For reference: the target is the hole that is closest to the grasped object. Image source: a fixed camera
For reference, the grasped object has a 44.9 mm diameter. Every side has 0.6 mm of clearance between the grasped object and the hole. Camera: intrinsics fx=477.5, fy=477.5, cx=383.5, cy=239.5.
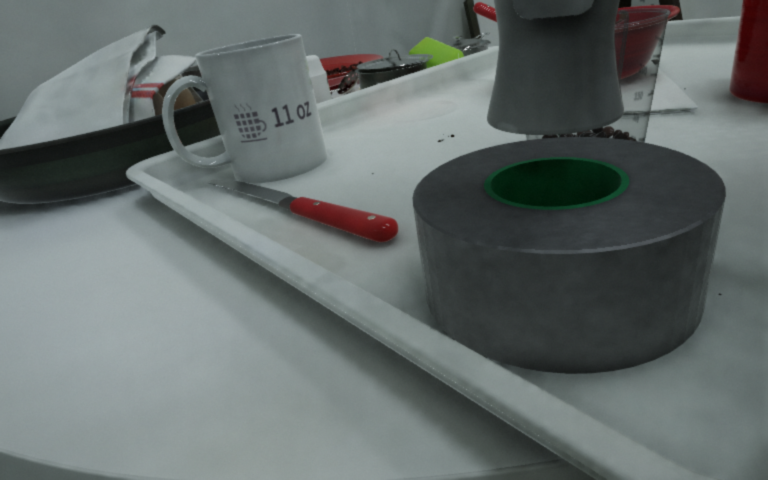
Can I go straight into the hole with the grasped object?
Not yet. Move the grasped object 0.7 mm away from the camera. Then push it straight in.
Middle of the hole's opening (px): (553,180)
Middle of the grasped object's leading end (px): (552,115)
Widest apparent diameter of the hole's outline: 131 px
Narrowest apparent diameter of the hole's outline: 47 px
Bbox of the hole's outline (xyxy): [490, 159, 621, 206]
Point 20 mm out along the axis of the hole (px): (553,128)
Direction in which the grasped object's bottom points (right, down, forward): [0.14, 0.87, 0.47]
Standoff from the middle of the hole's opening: 24.6 mm
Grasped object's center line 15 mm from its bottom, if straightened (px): (552,71)
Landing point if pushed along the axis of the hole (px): (551,181)
